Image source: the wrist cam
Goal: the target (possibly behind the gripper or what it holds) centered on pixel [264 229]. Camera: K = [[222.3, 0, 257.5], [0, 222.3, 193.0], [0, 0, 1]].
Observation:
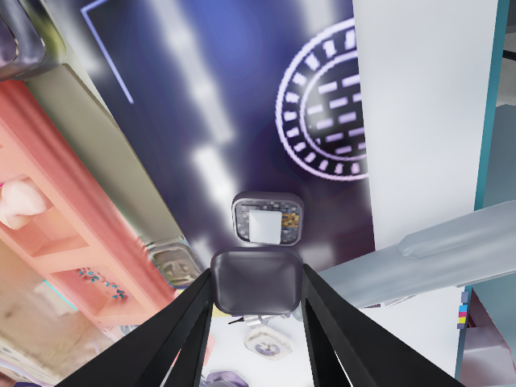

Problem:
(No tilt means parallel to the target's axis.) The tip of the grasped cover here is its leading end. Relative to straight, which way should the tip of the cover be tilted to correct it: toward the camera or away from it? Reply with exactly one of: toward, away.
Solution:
toward

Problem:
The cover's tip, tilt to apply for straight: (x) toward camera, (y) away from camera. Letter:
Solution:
x

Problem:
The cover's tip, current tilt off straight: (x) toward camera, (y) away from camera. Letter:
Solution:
y

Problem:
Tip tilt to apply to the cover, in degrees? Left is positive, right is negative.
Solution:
-5°

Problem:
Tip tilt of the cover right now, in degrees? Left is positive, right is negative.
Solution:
+5°

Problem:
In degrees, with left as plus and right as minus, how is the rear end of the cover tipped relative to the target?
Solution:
-5°
